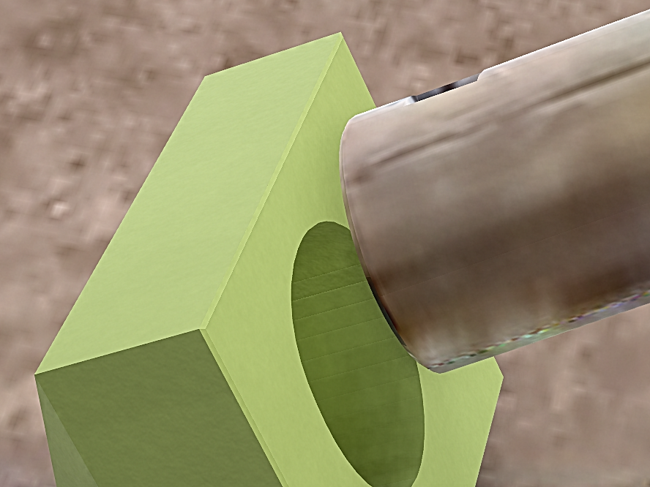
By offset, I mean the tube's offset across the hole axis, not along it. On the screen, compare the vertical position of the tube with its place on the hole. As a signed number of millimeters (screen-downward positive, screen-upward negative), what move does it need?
+22.7 mm
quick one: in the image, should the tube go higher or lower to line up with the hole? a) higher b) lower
b
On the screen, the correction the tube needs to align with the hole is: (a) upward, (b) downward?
(b) downward
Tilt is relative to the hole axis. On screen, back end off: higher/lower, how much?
Higher, 3°
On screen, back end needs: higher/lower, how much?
Lower, 3°
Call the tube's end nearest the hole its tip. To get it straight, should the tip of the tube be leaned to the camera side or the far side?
Lean it 5° to the far side.
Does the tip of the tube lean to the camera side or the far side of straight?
It leans to the camera side, by 5°.
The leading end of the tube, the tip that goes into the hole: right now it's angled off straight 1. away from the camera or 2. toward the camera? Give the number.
2
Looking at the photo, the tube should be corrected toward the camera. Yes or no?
Yes
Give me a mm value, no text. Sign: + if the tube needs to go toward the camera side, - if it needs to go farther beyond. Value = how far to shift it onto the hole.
20.5
